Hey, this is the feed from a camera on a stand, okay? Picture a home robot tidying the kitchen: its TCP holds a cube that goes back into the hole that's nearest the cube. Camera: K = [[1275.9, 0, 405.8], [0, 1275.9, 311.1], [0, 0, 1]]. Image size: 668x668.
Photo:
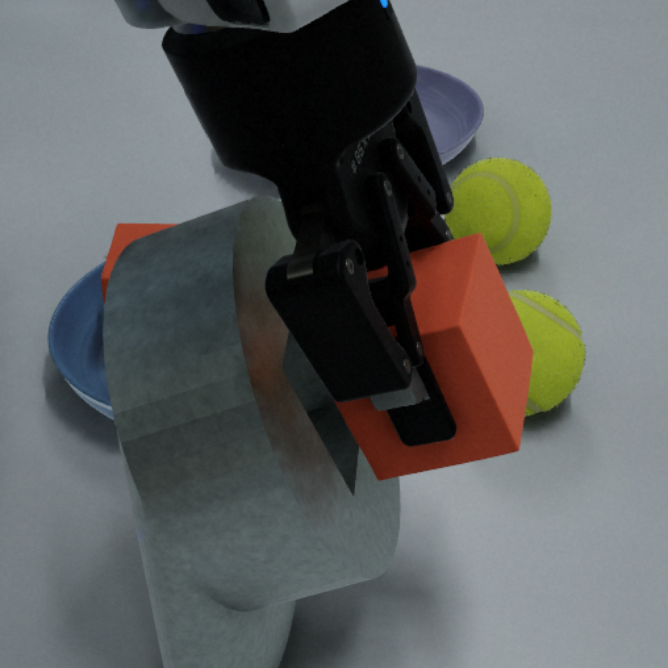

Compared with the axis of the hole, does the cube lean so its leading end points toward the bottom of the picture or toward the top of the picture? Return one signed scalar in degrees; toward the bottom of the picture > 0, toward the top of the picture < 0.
-3.7
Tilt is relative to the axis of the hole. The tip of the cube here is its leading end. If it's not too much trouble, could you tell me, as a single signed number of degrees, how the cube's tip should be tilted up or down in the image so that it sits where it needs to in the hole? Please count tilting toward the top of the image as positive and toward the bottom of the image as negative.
-3.7°
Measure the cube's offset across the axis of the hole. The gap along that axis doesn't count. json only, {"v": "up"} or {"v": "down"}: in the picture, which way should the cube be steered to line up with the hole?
{"v": "up"}
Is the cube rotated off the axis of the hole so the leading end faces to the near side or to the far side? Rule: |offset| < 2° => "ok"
far side
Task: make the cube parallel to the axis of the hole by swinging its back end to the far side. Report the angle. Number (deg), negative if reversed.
7.4
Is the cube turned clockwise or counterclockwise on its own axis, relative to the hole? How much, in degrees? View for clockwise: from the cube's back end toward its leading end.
0.5° clockwise
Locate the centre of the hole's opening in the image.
x=326, y=382
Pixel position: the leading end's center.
x=361, y=373
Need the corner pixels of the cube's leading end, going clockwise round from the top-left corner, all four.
x=346, y=269, x=404, y=383, x=377, y=482, x=311, y=362
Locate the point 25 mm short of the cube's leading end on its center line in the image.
x=418, y=360
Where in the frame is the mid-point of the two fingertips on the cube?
x=445, y=393
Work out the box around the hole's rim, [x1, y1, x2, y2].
[281, 272, 364, 497]
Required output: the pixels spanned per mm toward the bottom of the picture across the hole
2.5
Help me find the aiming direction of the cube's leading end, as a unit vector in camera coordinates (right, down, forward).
[-0.91, 0.23, 0.36]
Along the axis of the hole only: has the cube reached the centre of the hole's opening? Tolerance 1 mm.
no
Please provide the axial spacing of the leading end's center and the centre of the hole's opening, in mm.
15.3
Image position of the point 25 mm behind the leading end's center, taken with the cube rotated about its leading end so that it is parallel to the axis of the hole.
x=420, y=355
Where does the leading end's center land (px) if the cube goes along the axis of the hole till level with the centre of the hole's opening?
x=326, y=384
